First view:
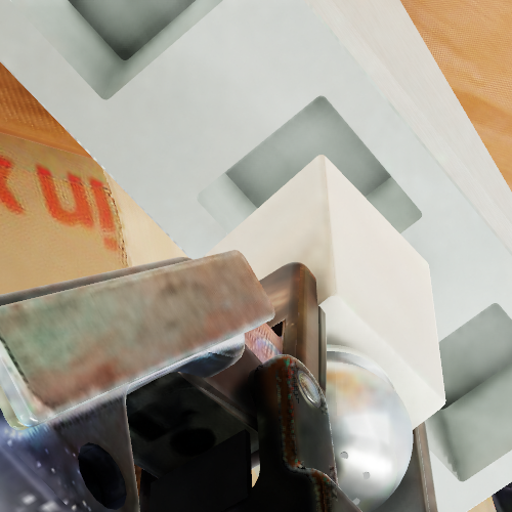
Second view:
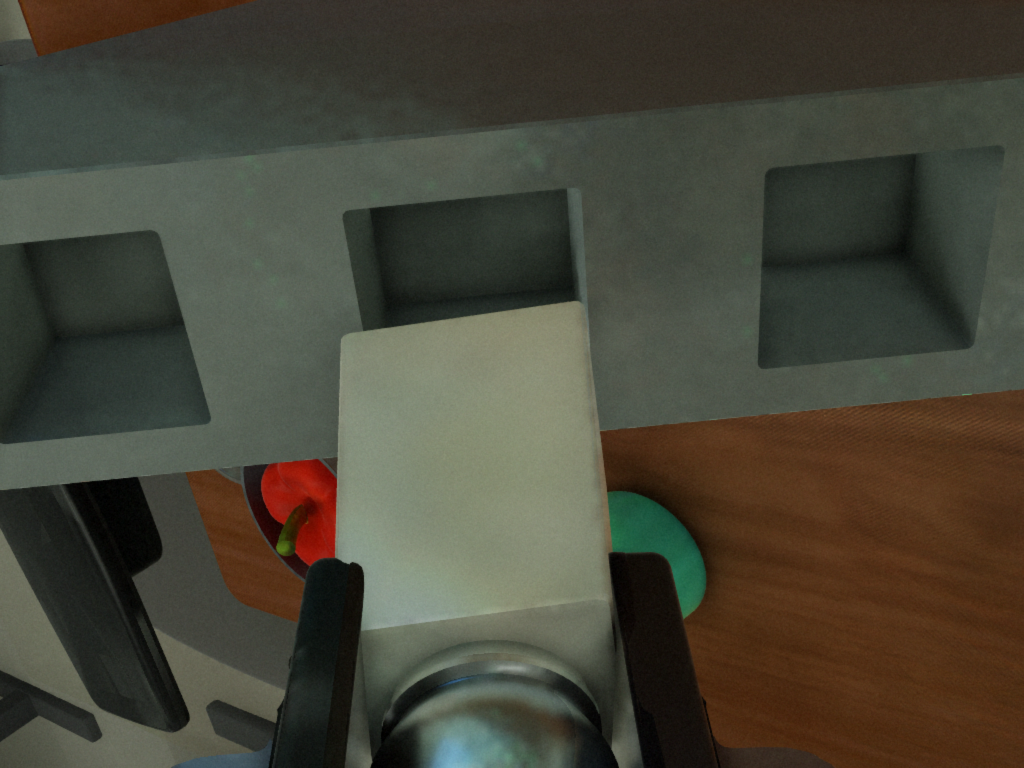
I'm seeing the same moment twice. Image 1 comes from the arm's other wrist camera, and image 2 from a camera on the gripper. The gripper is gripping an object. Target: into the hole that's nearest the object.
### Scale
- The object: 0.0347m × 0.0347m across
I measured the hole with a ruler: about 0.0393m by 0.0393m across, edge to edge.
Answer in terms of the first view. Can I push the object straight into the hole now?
No. Roll the object 3° clockwise, as seen from its tail end. Then push it straight in.
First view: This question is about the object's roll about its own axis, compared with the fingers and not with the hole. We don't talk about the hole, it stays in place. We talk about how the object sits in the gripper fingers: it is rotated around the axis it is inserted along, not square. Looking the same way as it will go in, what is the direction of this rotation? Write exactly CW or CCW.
CCW
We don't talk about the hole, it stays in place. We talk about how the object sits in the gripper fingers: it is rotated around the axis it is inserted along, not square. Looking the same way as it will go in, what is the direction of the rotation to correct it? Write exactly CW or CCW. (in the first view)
CW
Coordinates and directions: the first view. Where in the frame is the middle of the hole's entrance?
[310, 206]
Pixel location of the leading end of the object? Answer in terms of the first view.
[315, 261]
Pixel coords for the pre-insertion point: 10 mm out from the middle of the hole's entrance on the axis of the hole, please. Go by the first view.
[311, 221]
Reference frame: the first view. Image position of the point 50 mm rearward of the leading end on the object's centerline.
[325, 381]
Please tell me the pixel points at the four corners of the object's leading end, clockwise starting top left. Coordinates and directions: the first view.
[199, 257], [321, 150], [430, 264], [310, 362]
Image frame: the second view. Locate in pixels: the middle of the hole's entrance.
[473, 303]
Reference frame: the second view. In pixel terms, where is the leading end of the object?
[479, 415]
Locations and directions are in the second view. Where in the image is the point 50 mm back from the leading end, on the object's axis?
[489, 666]
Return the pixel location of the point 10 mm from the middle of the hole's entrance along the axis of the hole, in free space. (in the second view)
[474, 333]
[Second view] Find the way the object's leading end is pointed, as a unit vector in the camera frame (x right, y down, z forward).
[-0.04, -0.54, 0.84]
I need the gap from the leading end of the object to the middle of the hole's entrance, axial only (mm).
33.3 mm
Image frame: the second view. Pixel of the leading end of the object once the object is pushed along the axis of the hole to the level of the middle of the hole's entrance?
[474, 304]
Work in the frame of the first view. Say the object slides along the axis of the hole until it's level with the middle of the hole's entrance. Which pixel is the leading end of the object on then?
[310, 205]
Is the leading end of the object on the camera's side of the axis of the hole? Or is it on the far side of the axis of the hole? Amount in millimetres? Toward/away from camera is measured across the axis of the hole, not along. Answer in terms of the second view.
Far side, 0.2 mm
